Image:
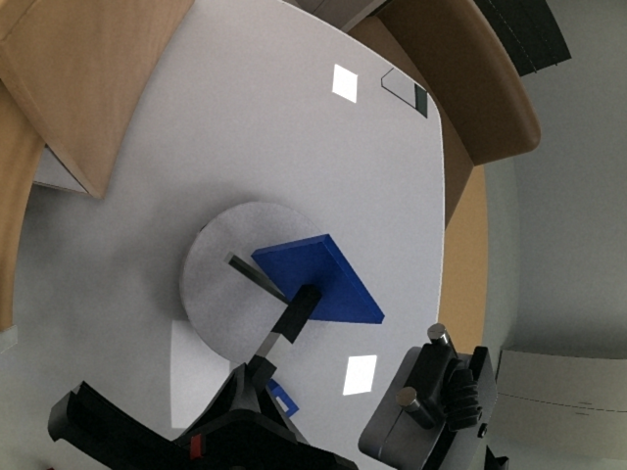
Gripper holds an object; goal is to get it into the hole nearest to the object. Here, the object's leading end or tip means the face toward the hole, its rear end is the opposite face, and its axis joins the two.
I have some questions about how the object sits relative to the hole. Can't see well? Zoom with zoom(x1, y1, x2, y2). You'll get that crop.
zoom(200, 160, 420, 380)
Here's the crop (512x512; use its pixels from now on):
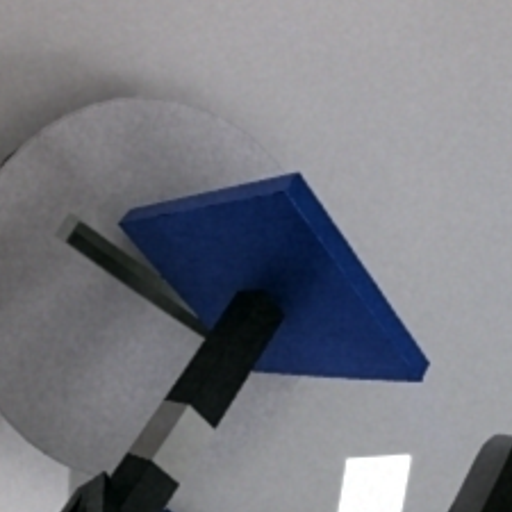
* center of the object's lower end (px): (191, 296)
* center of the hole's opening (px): (160, 293)
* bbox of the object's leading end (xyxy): [116, 208, 256, 371]
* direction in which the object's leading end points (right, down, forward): [-0.69, 0.16, 0.70]
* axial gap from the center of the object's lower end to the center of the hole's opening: 6.9 mm
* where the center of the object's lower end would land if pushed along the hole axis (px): (183, 294)
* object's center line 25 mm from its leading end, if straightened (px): (224, 301)
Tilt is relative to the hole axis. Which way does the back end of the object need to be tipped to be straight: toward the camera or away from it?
The back end needs to be tipped toward the camera.
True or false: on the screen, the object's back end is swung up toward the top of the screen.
True
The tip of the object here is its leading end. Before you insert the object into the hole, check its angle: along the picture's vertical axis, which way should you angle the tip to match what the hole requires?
Up
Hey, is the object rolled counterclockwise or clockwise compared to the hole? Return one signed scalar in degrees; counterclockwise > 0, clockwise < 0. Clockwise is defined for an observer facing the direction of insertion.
-11
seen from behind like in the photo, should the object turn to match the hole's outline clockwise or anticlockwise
anticlockwise
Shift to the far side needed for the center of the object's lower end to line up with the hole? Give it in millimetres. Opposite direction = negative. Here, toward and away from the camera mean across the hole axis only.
-8.9
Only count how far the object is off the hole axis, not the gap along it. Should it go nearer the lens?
Yes
